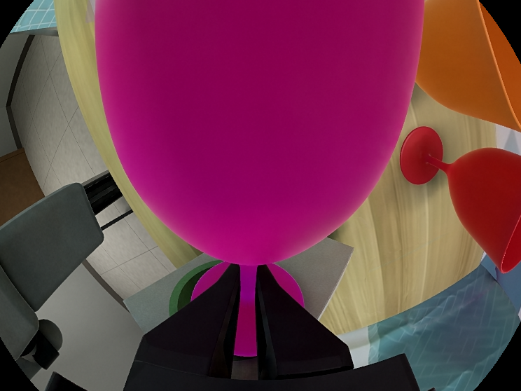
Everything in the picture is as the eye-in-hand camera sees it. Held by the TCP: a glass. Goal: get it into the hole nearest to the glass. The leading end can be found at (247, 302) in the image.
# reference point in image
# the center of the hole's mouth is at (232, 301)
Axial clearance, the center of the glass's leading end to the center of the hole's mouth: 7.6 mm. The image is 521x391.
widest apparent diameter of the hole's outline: 111 px
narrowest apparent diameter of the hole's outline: 88 px
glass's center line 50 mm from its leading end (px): (248, 259)
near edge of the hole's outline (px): (232, 351)
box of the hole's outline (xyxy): [177, 263, 288, 351]
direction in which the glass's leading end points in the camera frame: [-0.04, 0.83, 0.56]
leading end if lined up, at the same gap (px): (232, 295)
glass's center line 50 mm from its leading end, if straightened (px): (249, 246)
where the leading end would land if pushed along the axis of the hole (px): (247, 308)

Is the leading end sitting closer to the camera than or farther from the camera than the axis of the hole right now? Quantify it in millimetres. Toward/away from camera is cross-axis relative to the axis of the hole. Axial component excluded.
closer, 6.7 mm

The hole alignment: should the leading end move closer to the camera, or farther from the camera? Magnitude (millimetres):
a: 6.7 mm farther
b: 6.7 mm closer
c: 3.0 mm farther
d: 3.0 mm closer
a

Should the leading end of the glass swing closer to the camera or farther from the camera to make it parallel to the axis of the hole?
closer
